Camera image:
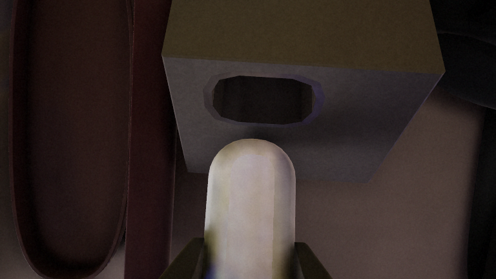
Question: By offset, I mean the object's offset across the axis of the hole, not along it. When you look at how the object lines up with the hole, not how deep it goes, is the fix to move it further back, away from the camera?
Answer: No

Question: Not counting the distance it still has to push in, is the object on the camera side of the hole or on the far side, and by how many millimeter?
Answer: On the far side, 14.7 mm.

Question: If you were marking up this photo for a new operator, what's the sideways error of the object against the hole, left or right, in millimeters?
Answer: Left, 2.0 mm

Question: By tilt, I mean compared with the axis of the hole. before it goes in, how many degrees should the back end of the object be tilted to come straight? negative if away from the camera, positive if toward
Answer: +12.9°

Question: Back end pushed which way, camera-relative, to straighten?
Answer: Toward the camera.

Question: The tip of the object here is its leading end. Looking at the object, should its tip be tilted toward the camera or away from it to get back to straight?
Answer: away
